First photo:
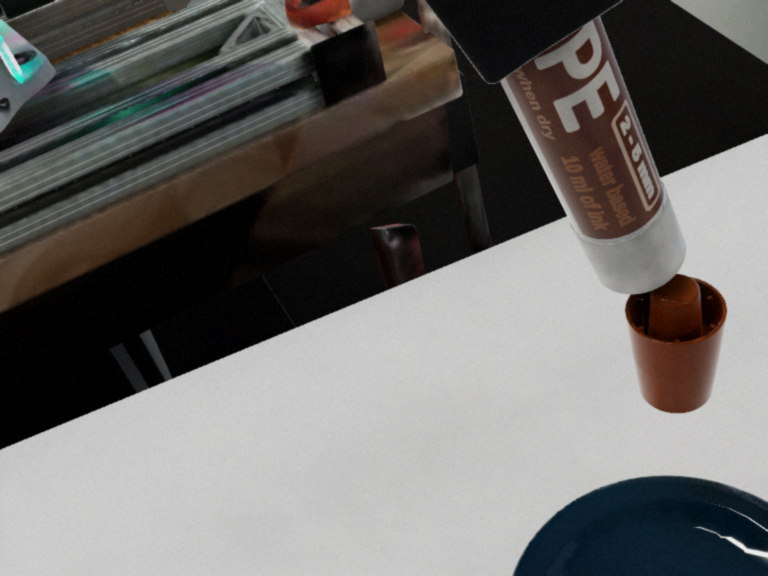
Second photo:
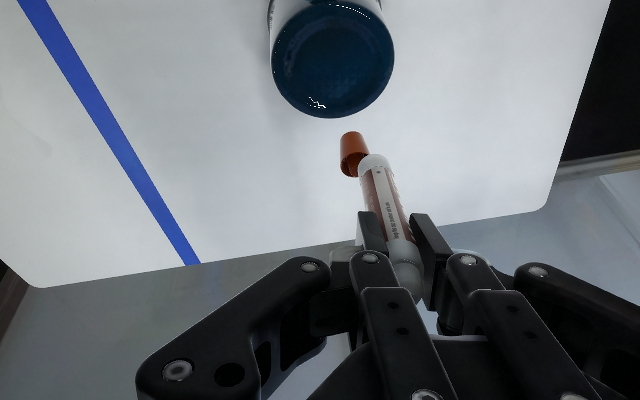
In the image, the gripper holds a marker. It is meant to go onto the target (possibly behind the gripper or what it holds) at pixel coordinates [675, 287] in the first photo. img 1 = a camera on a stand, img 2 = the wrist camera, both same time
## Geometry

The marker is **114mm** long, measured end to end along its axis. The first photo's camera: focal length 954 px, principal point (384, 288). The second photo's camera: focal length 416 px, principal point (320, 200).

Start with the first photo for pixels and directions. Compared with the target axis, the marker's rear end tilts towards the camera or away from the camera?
Towards
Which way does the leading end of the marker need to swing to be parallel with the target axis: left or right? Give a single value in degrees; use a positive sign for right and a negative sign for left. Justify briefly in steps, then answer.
Leading end at (639, 256)
50 mm back along its center line: (556, 67)
If it were straight, that would be at (629, 22)
The difference has a component of 72.3 px left
At about 6.56 px/mm, that's 72.3 / 6.56 = 11.0 mm
Its rear end leans asin(11.0 / 50) = 13° that way, so its leading end points right
Answer: -13
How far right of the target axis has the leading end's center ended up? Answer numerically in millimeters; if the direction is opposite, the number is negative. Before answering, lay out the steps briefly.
Leading end at (639, 256), target at (675, 287)
Gap along the axis ≈ 2.4 mm
Pushed straight on, it lands at (639, 265)
Its miss has a component of 35.2 px left
Scale that way ≈ 5.46 px/mm
Offset = 35.2 / 5.46 = 6.4 mm
Answer: -6.4
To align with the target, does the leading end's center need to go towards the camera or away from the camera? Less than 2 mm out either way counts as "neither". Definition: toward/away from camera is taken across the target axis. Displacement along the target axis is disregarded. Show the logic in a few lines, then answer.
The first photo: leading end at (639, 256), target at (675, 287)
The second photo: leading end at (373, 168), target at (358, 171)
Let g be the gap along the axis, d the offset away from the first photo's camera, and s the offset to the right in the first photo
s ≈ -6.5 mm
In the first photo it looks 6.0 mm out along the axis: 0.71 g + 0.7 d + 0.02 s = 6.0
In the second photo it looks 8.8 mm across the axis (right is positive): 0.83 d - 0.56 s = 8.8
Solving: g = 2.5 mm, d = 6.2 mm
Answer: Towards
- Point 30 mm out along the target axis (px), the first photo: (674, 158)
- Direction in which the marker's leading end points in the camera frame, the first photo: [0.44, 0.57, 0.70]
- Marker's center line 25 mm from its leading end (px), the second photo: (379, 189)
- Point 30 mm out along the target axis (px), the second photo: (365, 210)
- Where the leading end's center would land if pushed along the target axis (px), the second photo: (373, 165)
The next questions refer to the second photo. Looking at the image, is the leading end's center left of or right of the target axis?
Right
